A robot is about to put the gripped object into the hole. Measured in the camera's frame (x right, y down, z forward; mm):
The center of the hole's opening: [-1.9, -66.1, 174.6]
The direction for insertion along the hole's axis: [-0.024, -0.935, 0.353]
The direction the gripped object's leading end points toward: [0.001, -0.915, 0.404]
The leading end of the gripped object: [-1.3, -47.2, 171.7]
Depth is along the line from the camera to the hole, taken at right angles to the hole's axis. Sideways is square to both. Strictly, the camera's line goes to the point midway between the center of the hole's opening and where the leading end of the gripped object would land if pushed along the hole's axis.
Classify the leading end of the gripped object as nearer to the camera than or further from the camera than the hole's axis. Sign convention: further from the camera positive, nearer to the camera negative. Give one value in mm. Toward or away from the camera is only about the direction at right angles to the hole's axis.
3.9

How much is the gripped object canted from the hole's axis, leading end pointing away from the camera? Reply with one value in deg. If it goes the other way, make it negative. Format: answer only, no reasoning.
3

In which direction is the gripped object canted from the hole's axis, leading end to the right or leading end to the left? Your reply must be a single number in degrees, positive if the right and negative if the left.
1
